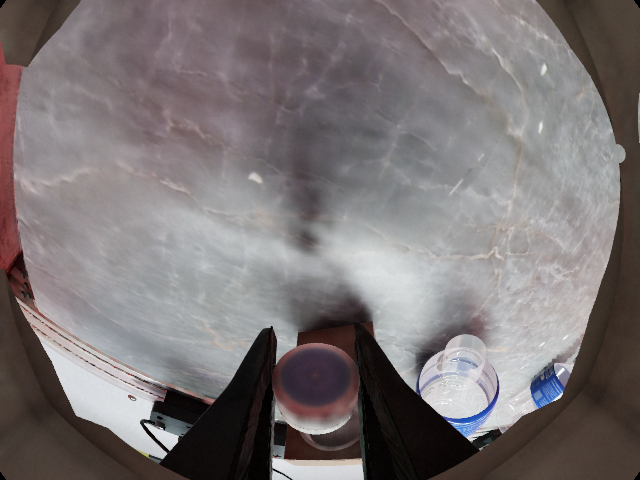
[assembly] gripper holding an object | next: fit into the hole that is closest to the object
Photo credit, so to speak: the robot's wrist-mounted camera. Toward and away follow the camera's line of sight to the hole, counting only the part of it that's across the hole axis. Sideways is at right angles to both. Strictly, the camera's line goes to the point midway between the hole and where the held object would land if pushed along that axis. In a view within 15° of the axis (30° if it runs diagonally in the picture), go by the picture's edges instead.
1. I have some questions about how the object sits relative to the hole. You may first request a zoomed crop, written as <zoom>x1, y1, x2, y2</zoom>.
<zoom>230, 340, 370, 480</zoom>
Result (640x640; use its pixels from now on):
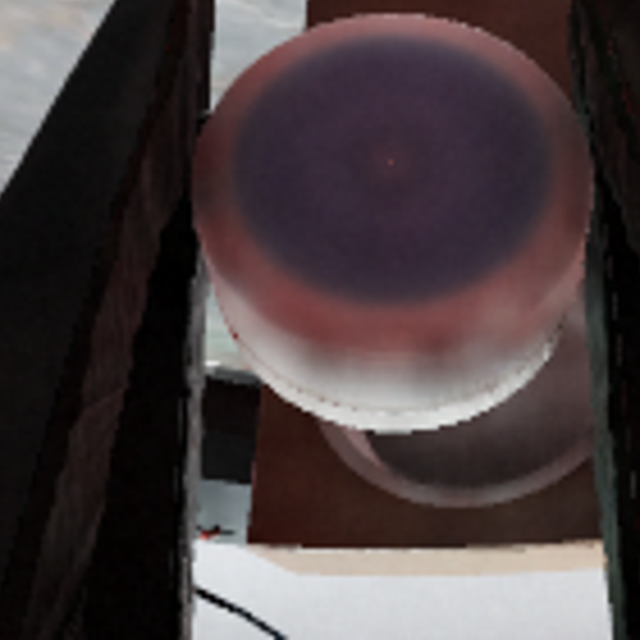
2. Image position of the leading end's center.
x=396, y=268
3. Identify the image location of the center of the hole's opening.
x=469, y=348
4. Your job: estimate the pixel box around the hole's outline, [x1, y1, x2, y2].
[323, 218, 622, 488]
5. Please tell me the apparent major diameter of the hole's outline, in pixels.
304 px
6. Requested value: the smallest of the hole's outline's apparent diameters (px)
265 px
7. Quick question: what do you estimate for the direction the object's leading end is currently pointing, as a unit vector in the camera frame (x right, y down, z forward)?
[0.01, 0.84, 0.54]
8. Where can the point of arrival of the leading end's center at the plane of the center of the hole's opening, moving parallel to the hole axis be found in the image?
x=473, y=365
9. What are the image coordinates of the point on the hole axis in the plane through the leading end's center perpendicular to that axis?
x=393, y=248
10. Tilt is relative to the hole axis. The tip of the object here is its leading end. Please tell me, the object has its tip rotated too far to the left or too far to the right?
Too far to the left.
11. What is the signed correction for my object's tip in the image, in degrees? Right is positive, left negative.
13°
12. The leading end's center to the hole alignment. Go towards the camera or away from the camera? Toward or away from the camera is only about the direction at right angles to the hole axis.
Away
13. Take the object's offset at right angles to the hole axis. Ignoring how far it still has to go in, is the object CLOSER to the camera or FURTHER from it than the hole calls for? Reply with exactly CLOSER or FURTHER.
CLOSER
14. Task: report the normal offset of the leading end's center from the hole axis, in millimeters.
2.0 mm
